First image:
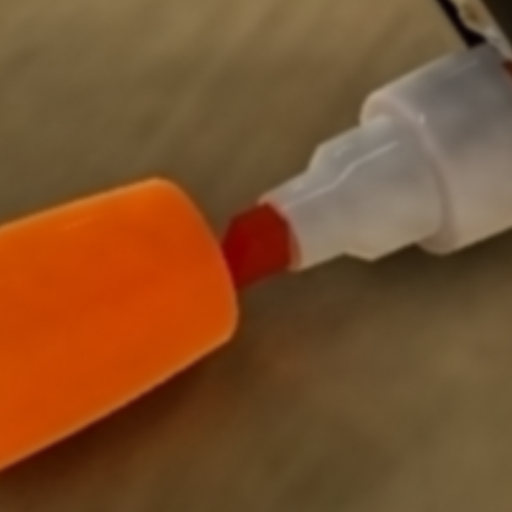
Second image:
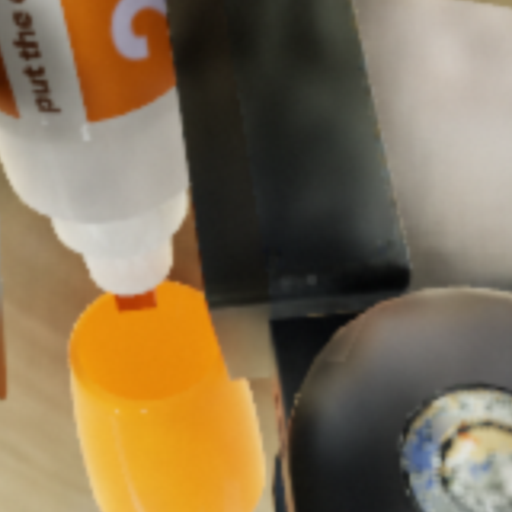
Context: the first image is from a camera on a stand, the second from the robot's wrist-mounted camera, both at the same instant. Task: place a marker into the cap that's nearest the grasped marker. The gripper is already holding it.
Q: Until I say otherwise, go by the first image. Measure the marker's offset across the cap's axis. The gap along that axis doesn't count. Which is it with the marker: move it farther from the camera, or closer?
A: Move it closer to the camera, 2.5 mm.
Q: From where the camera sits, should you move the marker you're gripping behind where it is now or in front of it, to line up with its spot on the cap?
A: In front
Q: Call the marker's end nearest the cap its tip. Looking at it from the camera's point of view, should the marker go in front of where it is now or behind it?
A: front
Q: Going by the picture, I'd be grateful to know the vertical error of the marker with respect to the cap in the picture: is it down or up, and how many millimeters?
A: Down, 1.8 mm
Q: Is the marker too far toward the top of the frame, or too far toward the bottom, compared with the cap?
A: Too far toward the bottom
